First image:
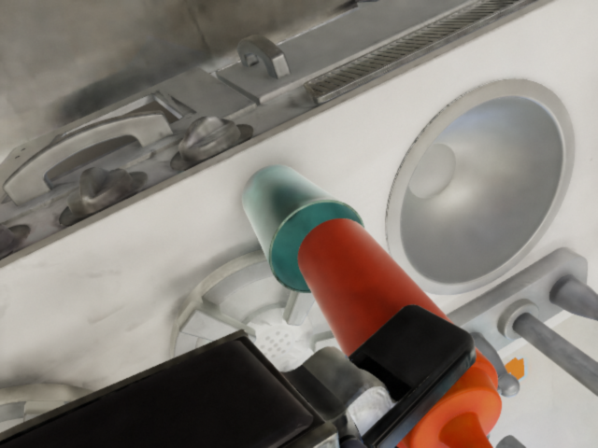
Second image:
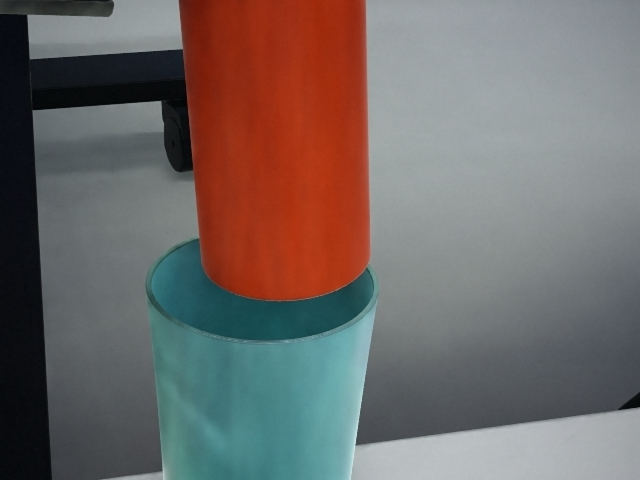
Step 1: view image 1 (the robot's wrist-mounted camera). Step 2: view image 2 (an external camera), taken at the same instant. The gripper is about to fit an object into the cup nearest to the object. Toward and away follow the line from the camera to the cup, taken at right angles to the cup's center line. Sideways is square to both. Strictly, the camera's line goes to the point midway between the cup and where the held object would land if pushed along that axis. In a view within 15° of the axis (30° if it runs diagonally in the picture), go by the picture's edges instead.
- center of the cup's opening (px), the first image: (319, 248)
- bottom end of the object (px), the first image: (333, 252)
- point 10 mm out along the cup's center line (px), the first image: (328, 259)
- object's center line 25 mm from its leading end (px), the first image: (356, 283)
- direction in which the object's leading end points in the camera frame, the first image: [-0.28, -0.44, 0.85]
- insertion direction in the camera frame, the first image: [-0.35, -0.41, 0.84]
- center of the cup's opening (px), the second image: (262, 281)
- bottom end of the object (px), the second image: (286, 259)
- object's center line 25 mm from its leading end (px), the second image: (280, 147)
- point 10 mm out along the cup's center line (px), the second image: (263, 238)
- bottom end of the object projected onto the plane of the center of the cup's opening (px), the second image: (285, 282)
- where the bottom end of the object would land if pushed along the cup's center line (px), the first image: (328, 246)
